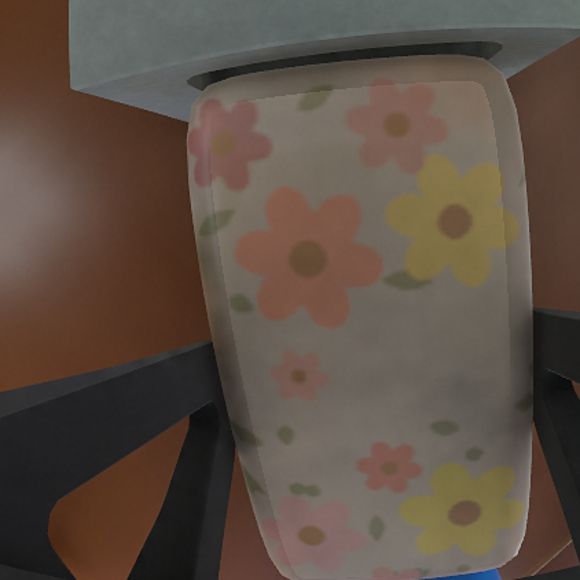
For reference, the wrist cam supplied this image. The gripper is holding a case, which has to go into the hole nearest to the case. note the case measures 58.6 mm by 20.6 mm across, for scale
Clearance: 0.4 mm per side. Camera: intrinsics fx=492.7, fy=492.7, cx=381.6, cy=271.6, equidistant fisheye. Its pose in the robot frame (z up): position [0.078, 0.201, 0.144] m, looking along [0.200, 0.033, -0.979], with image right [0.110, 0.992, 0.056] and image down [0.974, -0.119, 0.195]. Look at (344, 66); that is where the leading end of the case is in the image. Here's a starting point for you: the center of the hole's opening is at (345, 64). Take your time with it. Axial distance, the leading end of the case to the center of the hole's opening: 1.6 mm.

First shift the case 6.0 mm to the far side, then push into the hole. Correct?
Yes. It's already straight, so go ahead.

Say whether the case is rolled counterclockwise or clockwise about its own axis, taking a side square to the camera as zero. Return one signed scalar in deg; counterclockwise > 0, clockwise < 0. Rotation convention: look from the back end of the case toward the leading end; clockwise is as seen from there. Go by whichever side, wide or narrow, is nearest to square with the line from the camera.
+2

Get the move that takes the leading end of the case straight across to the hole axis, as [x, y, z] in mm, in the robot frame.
[0.0, 0.2, -6.0]

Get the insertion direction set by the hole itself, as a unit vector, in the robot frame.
[-1.00, 0.00, 0.00]

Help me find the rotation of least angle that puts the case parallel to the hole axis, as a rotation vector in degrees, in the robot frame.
[0, 1, 1]

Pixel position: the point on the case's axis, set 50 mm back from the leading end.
(372, 336)

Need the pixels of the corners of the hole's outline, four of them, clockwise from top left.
(176, 78), (512, 40), (482, 65), (210, 96)

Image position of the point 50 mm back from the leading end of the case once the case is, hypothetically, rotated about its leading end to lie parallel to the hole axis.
(375, 335)

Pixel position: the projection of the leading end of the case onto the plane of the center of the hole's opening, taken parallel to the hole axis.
(343, 57)

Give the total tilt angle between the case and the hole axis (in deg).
1°
